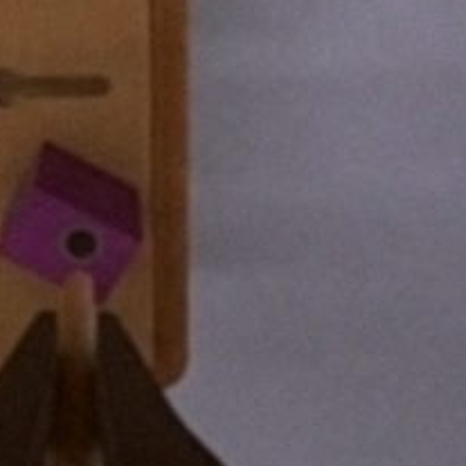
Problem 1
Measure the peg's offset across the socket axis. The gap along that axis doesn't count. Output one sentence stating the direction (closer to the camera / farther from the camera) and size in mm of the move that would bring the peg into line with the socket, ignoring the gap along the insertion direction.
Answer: Move it 2.0 mm farther from the camera.
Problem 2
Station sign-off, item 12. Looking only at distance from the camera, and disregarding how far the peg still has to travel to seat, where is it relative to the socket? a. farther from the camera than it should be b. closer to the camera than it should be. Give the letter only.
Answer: b
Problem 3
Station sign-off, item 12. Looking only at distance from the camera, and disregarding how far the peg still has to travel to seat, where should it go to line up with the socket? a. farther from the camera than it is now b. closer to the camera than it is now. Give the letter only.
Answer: a
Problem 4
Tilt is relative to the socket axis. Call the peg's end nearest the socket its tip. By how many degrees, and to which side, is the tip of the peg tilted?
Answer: 1.7° to the left
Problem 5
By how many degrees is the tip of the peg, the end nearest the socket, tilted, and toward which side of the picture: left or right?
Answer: 1.7° to the left
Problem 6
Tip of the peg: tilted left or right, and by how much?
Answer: Left by 1.7°
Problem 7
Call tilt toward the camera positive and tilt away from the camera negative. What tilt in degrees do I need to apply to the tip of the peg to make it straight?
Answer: -4.7°
